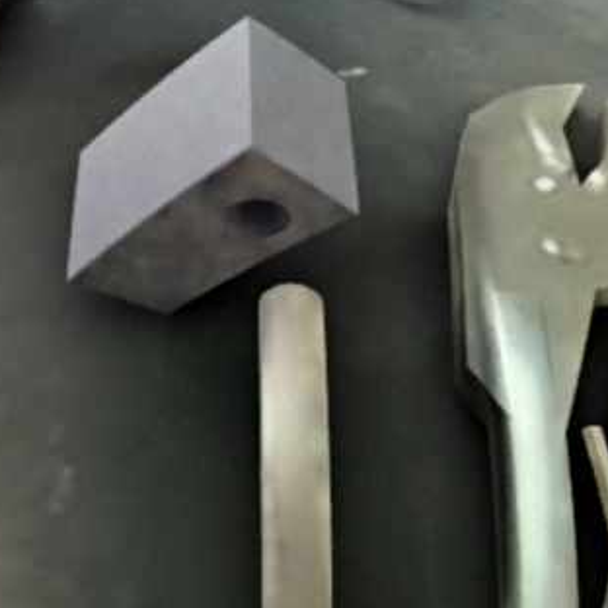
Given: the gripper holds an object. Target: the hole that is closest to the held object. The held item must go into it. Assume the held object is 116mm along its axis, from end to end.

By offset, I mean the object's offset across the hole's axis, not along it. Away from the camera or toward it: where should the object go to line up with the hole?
Toward it
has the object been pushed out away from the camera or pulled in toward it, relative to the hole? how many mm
pushed out away from the camera, 6 mm
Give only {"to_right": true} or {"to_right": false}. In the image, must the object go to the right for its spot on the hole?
{"to_right": false}
